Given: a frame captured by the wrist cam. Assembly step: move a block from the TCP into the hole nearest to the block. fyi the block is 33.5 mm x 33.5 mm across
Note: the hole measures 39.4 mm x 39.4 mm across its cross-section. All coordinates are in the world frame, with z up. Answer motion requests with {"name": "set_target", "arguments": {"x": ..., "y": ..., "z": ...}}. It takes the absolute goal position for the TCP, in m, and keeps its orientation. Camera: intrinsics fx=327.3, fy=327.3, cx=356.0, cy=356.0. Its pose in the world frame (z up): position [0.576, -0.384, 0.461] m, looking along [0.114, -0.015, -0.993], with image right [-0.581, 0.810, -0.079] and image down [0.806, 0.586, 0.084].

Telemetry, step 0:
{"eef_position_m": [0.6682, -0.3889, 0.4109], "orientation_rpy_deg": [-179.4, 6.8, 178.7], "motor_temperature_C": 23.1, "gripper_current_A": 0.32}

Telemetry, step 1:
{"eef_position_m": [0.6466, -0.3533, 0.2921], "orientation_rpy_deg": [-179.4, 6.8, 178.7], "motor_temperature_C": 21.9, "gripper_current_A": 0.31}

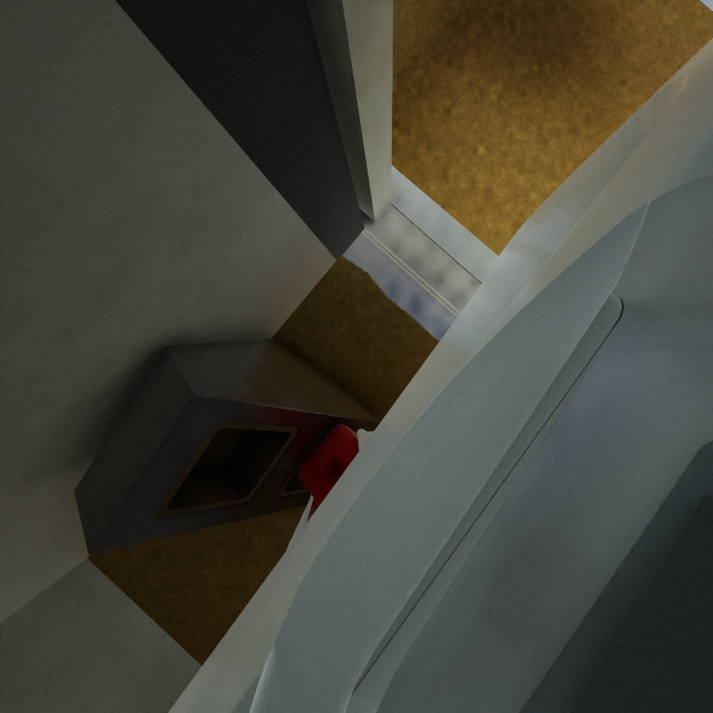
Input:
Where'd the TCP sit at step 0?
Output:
[0.6682, -0.3889, 0.4109]
